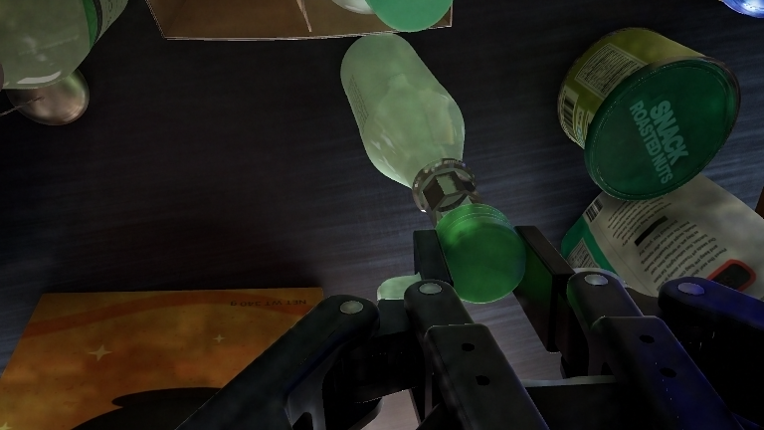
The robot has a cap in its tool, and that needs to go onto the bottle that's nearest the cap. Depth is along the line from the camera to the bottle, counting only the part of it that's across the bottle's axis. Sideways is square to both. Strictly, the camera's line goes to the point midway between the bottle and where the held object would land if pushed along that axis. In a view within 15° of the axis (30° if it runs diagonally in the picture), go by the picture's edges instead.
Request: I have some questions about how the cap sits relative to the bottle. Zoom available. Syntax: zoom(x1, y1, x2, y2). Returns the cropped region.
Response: zoom(300, 70, 520, 290)
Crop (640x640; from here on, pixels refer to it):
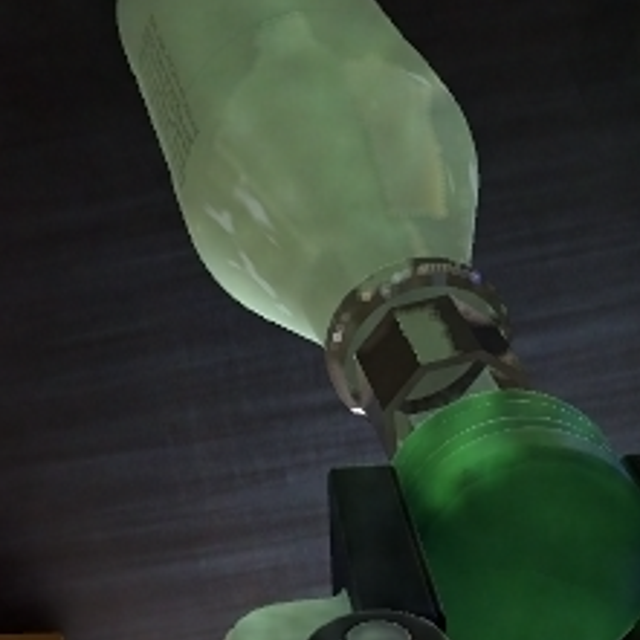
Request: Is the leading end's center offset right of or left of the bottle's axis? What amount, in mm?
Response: 0 mm
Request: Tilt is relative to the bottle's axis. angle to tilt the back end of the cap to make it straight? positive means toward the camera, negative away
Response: -15°
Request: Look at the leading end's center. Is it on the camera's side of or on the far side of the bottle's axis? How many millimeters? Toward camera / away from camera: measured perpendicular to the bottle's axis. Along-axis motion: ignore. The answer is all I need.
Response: 12 mm to the camera's side
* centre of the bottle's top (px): (458, 418)
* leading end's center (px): (496, 497)
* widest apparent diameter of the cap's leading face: 238 px
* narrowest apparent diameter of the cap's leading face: 211 px
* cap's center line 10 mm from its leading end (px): (517, 535)
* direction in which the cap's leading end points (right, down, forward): [-0.06, -0.35, 0.93]
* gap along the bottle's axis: 31 mm
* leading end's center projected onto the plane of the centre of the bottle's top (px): (416, 351)
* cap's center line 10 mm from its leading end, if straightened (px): (527, 554)
